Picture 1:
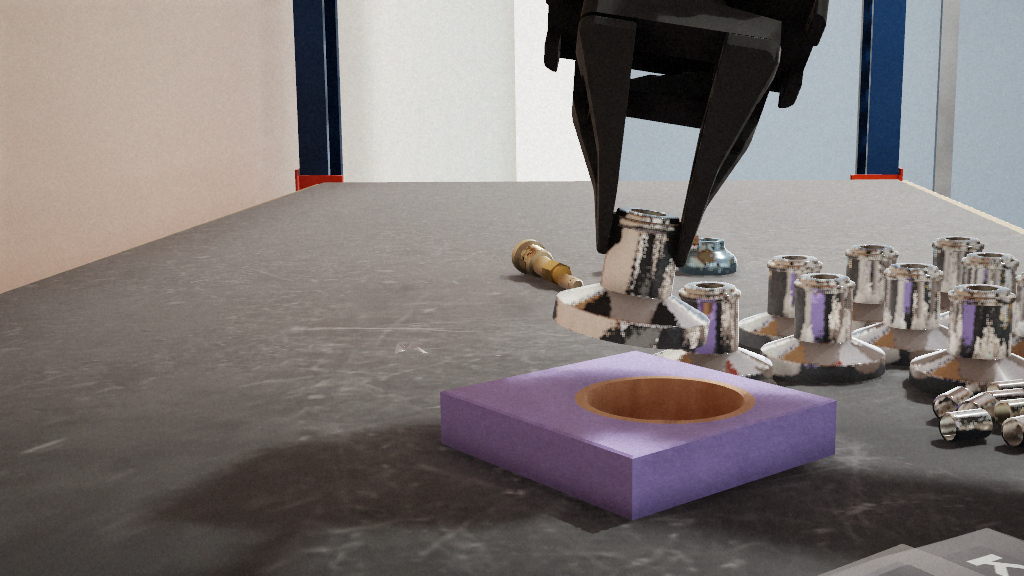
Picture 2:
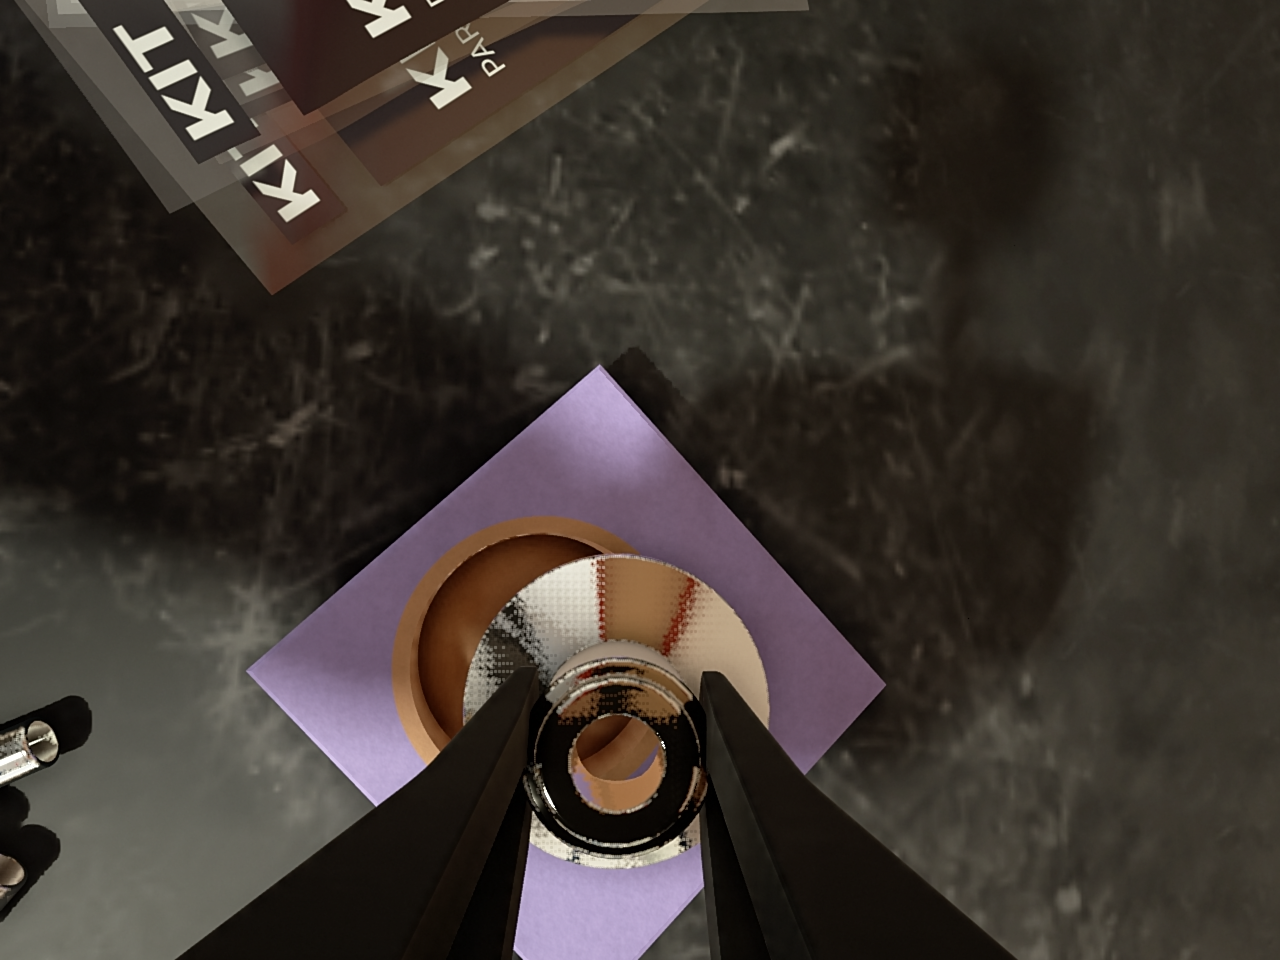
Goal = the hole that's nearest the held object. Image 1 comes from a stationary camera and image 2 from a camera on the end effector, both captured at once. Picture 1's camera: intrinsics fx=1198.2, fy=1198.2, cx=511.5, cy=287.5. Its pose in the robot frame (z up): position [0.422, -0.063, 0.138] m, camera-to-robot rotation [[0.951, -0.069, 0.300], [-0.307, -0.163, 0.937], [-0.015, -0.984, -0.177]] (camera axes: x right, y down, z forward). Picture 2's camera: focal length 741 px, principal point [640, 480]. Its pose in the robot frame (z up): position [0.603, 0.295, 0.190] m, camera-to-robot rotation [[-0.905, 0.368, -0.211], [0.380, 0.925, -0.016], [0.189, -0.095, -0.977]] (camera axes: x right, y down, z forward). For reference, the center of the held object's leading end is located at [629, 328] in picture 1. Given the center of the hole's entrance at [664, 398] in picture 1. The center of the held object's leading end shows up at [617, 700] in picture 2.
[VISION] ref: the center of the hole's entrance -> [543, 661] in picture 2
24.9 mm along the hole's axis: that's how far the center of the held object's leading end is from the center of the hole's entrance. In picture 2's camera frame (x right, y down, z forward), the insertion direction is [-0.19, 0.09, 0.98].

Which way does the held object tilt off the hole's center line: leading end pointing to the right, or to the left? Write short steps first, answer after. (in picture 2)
Leading end at [617, 700]
30 mm back along its center line: [616, 739]
If it were straight, that would be at [648, 738]
The difference has a component of 31.2 px to the left
At about 6.43 px/mm, that's 31.2 / 6.43 = 4.9 mm
Its rear end leans asin(4.9 / 30) = 9° that way, so its leading end points to the right
=> Right

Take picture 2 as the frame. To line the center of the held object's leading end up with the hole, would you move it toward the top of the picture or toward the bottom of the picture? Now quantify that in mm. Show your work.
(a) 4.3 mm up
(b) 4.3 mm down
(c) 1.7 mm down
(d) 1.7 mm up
Leading end at [617, 700], hole at [543, 661]
Gap along the axis ≈ 24.9 mm
Pushed straight in, it lands at [599, 678]
Its miss has a component of 19.4 px toward the bottom of the picture
Scale that way ≈ 4.54 px/mm
Offset = 19.4 / 4.54 = 4.3 mm
=> a
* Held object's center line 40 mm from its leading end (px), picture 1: [647, 220]
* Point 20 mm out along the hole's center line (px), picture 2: [549, 675]
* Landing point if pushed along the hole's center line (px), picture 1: [629, 394]

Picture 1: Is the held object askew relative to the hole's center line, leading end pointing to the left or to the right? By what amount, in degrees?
Left, 9°

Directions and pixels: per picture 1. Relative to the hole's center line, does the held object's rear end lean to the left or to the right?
Right

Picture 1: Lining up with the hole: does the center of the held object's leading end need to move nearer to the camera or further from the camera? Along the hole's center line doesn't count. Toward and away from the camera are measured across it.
Nearer

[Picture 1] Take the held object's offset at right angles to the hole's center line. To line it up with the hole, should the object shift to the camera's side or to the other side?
the camera's side
